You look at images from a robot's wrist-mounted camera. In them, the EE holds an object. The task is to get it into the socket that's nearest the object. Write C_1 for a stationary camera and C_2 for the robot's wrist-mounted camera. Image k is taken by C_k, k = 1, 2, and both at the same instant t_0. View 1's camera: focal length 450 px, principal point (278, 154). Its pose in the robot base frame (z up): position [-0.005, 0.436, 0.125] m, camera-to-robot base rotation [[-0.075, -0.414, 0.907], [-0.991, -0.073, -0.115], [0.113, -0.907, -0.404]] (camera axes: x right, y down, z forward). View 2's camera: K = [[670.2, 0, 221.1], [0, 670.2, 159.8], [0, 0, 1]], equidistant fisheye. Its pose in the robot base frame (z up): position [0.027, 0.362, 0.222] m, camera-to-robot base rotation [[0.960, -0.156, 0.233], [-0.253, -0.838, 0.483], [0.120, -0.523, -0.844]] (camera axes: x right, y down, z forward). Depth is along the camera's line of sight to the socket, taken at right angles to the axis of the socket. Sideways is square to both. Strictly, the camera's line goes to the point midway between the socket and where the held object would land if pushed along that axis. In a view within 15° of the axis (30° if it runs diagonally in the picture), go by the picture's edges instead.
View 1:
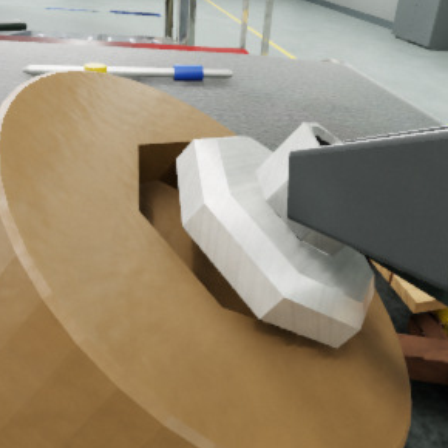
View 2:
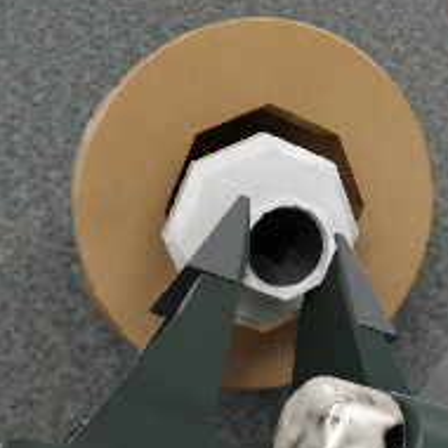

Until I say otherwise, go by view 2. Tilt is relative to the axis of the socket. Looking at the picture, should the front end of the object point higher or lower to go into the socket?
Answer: lower

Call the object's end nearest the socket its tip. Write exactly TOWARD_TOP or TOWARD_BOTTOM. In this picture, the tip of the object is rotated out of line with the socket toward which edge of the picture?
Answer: TOWARD_TOP

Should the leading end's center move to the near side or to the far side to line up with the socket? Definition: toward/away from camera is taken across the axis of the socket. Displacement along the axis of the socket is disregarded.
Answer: far side

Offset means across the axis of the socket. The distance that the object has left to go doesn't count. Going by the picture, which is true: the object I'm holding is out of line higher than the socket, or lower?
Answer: lower

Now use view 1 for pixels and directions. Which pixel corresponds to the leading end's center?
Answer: (269, 238)

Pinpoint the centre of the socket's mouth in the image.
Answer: (241, 225)

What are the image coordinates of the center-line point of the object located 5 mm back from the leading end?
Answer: (285, 222)

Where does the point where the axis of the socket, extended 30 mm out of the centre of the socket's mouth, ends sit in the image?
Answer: (338, 123)

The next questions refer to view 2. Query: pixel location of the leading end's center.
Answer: (258, 231)

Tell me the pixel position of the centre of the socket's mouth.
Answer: (269, 209)

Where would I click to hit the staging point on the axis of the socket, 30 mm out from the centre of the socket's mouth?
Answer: (312, 225)

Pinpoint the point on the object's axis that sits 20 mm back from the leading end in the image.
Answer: (283, 246)

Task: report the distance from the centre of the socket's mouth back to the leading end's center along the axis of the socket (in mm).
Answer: 3 mm

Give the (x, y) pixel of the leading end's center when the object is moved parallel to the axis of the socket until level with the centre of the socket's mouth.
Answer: (254, 229)

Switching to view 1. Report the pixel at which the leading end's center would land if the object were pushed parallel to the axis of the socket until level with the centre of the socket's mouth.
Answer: (258, 248)

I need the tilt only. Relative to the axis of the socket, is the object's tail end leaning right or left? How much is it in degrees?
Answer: right, 2°
